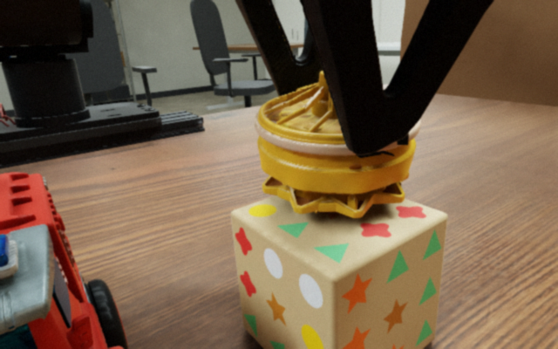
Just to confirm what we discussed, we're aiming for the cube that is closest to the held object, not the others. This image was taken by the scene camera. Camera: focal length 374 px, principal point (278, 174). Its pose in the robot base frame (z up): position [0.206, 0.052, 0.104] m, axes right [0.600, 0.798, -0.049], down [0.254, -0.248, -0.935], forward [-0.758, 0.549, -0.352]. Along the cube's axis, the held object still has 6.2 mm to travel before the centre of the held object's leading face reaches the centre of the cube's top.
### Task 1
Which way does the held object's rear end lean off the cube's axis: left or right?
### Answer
right
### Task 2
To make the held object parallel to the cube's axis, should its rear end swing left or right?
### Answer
left
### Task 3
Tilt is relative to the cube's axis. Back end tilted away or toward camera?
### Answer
toward
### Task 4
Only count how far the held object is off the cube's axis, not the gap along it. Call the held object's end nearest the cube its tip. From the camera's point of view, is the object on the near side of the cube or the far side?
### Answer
The far side.
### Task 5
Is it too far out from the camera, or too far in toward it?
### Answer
Too far out from the camera, 12 mm.
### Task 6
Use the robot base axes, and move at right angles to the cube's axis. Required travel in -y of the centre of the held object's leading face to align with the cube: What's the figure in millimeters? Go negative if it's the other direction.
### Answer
8
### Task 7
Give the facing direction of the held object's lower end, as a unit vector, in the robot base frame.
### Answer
[-0.10, 0.06, -0.99]
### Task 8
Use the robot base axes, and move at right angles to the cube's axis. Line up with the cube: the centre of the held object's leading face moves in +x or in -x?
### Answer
+x
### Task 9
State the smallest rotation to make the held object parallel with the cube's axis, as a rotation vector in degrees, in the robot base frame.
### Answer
[-3, -6, 0]
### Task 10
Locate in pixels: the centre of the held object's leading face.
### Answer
(333, 178)
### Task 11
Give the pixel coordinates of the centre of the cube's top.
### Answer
(335, 210)
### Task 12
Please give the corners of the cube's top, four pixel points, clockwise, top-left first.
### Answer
(228, 208), (335, 172), (450, 212), (334, 277)
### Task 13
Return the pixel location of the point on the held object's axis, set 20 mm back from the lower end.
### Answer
(335, 123)
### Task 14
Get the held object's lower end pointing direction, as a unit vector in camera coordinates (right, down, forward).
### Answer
[0.03, 0.89, 0.45]
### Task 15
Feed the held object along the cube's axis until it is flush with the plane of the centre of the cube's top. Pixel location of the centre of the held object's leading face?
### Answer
(333, 195)
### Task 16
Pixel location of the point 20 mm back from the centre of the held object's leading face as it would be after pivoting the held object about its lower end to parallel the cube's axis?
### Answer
(333, 121)
